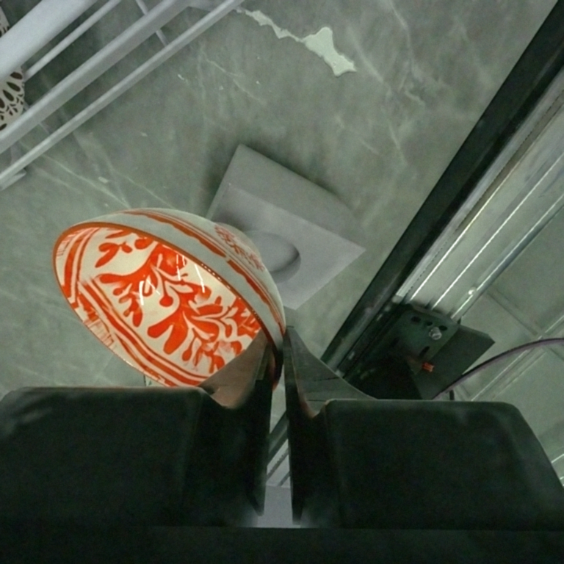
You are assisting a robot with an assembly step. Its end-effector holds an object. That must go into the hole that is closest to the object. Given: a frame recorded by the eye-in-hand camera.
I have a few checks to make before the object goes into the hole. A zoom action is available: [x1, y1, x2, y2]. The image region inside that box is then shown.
[110, 150, 350, 390]
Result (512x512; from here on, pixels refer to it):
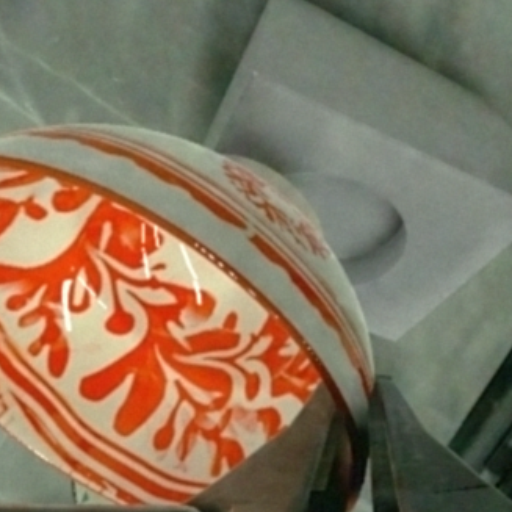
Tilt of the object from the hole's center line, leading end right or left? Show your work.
Leading end at (249, 227)
50 mm back along its center line: (149, 348)
If it were straight, that would be at (217, 383)
The difference has a component of 70.5 px left
At about 4.36 px/mm, that's 70.5 / 4.36 = 16.2 mm
Its tail end leans asin(16.2 / 50) = 19° that way, so its leading end points right
Final answer: right
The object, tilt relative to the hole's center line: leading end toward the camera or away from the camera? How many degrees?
away, 8 degrees
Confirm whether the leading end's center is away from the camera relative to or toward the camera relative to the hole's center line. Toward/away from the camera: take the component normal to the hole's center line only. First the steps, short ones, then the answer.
Leading end at (249, 227), hole at (319, 236)
Gap along the axis ≈ 8.5 mm
Pushed straight in, it lands at (254, 205)
Its miss has a component of 19.3 px toward the camera
Scale that way ≈ 2.21 px/mm
Offset = 19.3 / 2.21 = 8.7 mm
Final answer: toward
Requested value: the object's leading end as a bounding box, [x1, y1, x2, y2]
[175, 152, 326, 291]
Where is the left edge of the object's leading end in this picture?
(175, 196)
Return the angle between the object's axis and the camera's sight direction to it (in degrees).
47 degrees
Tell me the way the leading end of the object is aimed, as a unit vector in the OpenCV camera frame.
[0.34, -0.62, 0.71]
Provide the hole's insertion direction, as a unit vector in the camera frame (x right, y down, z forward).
[0.05, -0.80, 0.60]
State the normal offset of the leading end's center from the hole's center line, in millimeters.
22.4 mm
